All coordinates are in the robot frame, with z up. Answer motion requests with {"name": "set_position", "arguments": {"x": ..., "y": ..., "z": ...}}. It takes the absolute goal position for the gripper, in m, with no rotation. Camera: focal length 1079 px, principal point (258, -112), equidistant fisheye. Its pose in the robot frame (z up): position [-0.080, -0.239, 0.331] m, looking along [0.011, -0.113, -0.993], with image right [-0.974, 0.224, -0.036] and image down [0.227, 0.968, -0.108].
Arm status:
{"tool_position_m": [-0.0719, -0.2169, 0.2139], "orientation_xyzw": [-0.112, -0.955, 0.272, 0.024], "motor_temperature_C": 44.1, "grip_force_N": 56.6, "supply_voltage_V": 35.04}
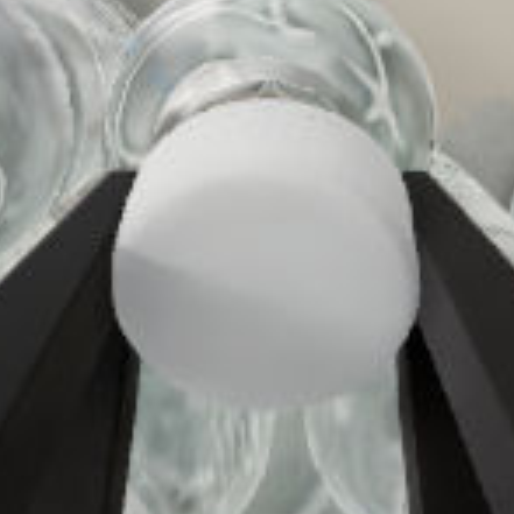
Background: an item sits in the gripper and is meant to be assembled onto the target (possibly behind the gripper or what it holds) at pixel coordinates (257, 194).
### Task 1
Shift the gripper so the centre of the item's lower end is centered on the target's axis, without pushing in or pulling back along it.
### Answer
{"name": "set_position", "arguments": {"x": -0.0703, "y": -0.2178, "z": 0.2139}}
